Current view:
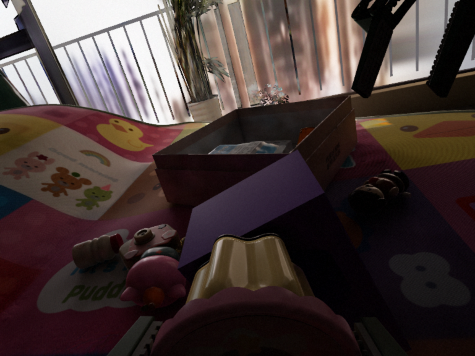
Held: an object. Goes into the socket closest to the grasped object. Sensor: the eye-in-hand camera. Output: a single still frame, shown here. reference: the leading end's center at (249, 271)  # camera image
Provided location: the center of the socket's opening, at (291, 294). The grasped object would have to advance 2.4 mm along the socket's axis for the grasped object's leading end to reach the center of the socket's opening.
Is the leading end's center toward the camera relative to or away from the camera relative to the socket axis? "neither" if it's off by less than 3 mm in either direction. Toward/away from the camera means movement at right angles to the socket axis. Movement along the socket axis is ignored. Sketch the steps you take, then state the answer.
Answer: Leading end at (249, 271), socket at (291, 294)
Gap along the axis ≈ 2.4 mm
Pushed straight in, it lands at (248, 266)
Its miss has a component of 32.8 px toward the camera
Scale that way ≈ 1.88 px/mm
Offset = 32.8 / 1.88 = 17.4 mm
=> toward
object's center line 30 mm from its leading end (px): (252, 340)
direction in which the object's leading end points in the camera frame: [0.00, -0.42, 0.91]
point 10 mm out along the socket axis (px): (295, 313)
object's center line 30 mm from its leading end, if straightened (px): (253, 339)
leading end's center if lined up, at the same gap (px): (292, 298)
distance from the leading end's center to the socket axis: 23.4 mm
